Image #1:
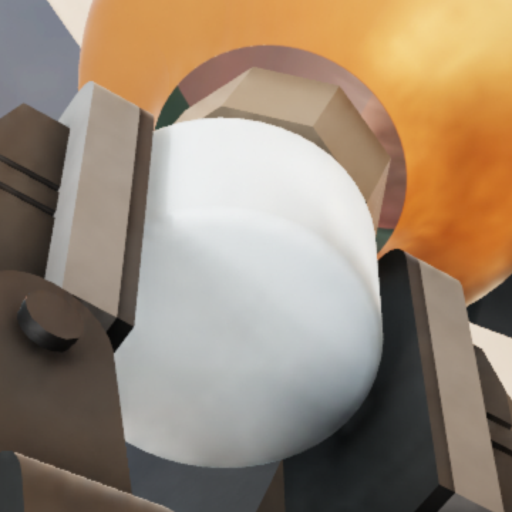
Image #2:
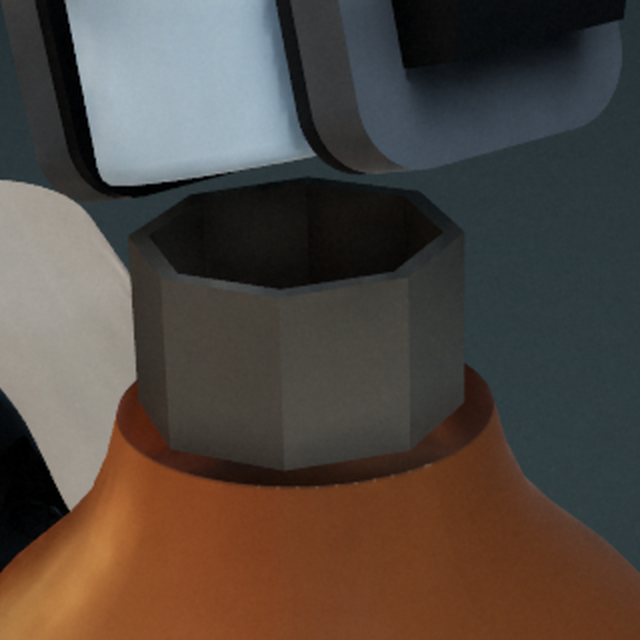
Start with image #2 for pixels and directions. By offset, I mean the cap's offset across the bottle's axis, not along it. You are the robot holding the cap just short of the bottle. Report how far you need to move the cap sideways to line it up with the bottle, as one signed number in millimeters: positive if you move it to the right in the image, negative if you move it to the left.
-0.9 mm

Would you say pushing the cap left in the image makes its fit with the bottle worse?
No

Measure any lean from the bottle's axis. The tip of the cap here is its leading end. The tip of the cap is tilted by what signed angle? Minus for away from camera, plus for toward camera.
+16°

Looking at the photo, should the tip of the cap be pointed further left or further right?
It should be pointed further left.
